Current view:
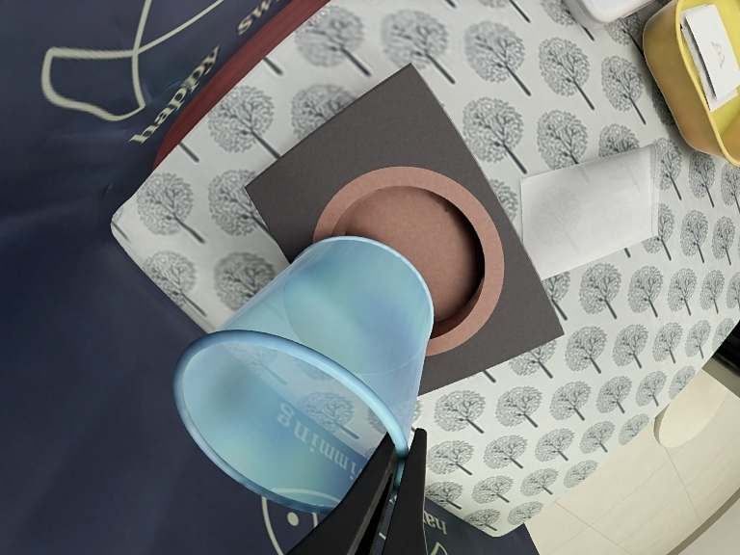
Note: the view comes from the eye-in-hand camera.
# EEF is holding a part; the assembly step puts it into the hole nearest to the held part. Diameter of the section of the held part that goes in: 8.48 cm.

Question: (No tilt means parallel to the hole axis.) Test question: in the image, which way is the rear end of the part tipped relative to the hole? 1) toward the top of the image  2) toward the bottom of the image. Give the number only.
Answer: 2

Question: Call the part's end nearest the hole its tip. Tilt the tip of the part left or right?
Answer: Right

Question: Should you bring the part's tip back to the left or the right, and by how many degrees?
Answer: The right, 3.0°

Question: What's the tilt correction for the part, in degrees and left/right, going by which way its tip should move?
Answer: 3.0° right

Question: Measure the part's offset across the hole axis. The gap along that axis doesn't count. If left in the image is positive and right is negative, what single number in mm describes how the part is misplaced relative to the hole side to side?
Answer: +23.1 mm

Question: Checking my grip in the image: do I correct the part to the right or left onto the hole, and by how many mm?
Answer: Right, 23.1 mm

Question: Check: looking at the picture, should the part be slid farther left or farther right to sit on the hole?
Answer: Farther right

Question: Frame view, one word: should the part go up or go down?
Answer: up
